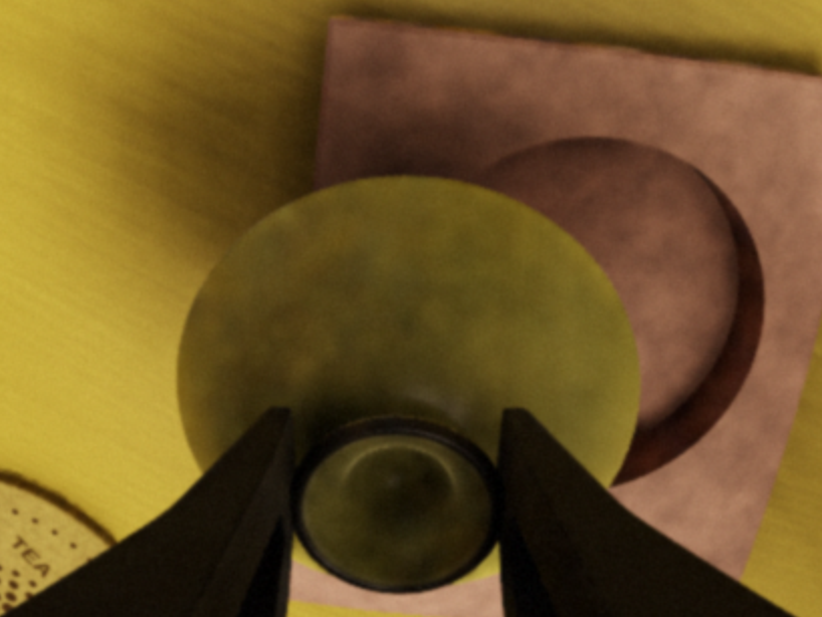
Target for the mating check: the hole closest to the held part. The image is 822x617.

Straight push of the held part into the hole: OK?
Not yet. Shift the held part 33.5 mm right and 9.2 mm farther from the camera. Then slide it straight in.
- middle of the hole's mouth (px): (581, 330)
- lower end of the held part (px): (406, 402)
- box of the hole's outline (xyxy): [386, 137, 764, 494]
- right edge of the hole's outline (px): (764, 284)
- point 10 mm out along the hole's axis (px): (590, 349)
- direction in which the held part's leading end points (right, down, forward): [0.08, -0.13, 0.99]
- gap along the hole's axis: 35.0 mm
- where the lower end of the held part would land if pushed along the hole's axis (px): (410, 322)
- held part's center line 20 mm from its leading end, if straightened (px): (402, 465)
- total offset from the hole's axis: 34.7 mm
